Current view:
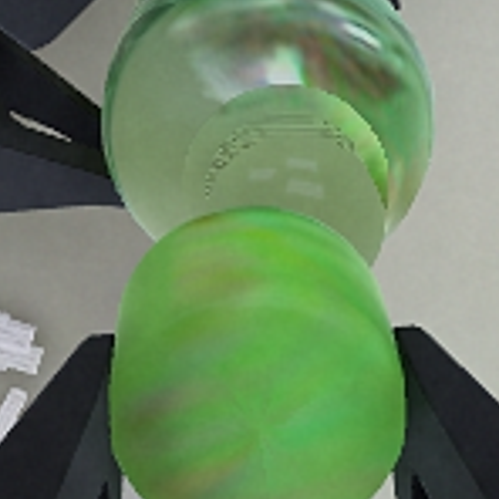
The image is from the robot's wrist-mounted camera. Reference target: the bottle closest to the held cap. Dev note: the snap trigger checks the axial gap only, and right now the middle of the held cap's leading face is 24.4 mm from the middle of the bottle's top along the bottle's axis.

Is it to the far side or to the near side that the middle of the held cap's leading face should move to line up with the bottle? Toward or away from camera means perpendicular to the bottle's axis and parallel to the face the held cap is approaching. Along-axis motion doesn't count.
near side
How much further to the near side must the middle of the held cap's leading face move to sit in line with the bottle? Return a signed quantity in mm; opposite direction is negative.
+2.5
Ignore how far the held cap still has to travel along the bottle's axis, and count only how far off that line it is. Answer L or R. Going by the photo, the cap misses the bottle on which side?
L
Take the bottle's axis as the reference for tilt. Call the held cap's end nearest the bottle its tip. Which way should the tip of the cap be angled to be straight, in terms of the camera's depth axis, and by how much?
Away from the camera, 6°
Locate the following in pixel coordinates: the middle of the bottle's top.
(295, 225)
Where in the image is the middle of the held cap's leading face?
(251, 324)
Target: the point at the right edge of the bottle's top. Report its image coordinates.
(385, 211)
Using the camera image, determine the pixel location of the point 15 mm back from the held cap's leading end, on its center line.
(256, 402)
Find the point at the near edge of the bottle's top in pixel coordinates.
(281, 137)
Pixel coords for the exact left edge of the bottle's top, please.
(205, 239)
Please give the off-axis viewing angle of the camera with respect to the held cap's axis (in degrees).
30°
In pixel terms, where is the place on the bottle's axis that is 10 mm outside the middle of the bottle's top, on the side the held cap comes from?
(301, 251)
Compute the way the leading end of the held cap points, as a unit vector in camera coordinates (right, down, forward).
[-0.01, -0.31, 0.95]
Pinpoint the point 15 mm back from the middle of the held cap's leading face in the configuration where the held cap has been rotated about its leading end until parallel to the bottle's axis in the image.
(256, 386)
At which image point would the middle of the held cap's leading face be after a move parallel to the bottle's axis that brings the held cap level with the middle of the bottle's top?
(245, 250)
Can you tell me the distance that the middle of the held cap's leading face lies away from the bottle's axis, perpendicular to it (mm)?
7.6 mm
